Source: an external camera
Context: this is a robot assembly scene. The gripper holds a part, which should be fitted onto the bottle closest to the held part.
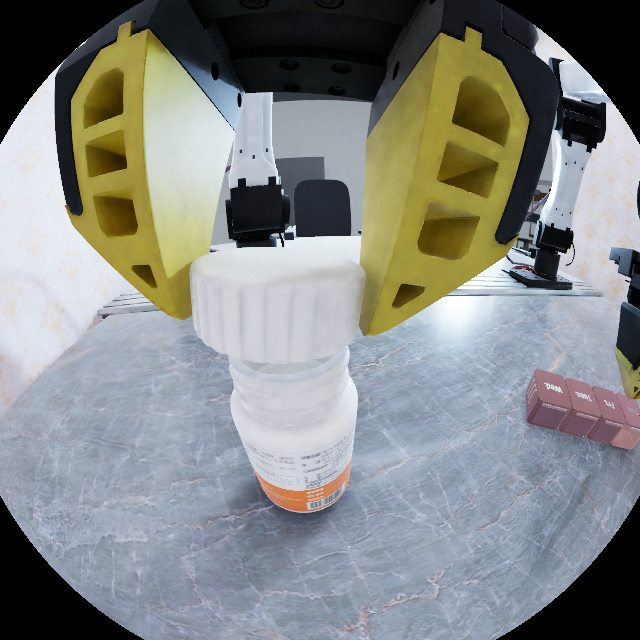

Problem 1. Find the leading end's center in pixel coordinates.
[276, 316]

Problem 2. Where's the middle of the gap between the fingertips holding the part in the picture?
[274, 321]

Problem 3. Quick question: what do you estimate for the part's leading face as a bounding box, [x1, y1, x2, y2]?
[194, 290, 357, 363]

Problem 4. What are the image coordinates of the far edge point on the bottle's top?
[283, 315]

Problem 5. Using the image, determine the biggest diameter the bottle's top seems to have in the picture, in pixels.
121 px

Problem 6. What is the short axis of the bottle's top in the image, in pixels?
65 px

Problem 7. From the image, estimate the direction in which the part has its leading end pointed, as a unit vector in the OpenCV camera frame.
[-0.10, 0.90, 0.41]

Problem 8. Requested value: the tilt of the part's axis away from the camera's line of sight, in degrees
66 degrees

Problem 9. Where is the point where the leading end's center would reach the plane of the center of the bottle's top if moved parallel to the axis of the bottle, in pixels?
[280, 352]

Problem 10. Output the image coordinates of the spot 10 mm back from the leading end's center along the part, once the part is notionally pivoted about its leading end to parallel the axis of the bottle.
[272, 279]

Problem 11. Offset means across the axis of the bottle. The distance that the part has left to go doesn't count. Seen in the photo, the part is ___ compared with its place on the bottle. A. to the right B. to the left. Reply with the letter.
B

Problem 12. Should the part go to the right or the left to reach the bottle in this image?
The right

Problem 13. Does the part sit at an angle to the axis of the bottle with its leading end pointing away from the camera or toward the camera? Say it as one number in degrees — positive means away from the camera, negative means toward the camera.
0

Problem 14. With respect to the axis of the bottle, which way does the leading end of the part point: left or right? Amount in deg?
left, 7 degrees

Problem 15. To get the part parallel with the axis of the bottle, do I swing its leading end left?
no

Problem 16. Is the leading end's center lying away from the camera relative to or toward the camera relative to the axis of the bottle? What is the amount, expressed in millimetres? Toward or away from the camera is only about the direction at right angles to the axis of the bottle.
toward, 5.4 mm

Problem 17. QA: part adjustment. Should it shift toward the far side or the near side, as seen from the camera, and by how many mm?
Far side, 5.4 mm

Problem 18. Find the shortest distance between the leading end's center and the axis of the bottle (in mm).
5.8 mm
